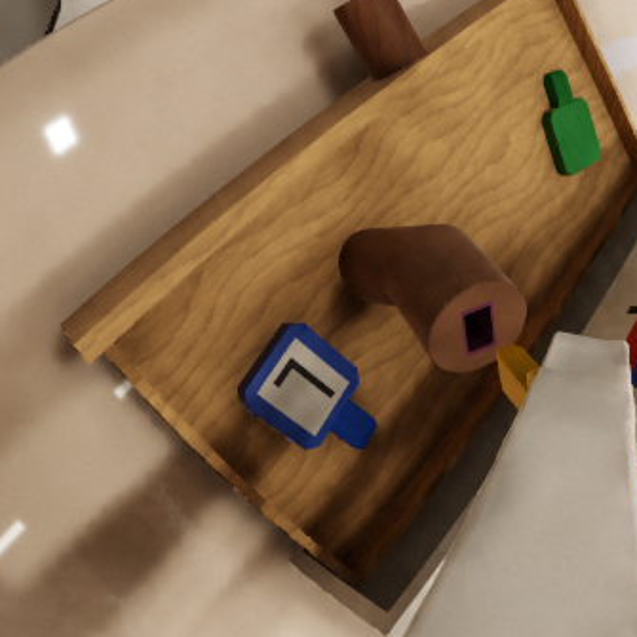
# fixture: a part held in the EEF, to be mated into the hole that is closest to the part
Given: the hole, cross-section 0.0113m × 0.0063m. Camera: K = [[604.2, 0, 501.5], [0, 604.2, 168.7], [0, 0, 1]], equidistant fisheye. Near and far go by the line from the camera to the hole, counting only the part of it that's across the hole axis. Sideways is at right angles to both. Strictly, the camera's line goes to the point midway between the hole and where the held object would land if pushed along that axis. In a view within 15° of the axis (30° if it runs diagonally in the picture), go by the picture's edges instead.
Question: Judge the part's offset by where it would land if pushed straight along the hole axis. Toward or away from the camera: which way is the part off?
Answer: Toward the camera
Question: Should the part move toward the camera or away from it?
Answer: away
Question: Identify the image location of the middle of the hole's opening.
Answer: (479, 329)
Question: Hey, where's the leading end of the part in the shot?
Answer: (504, 360)
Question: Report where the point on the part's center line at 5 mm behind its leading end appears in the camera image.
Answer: (518, 376)
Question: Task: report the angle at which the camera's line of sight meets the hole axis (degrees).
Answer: 49
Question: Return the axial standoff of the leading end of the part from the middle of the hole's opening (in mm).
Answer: 15.9
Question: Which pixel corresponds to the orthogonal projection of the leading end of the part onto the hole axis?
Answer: (517, 375)
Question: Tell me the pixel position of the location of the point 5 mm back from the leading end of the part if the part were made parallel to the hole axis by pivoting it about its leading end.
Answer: (518, 376)
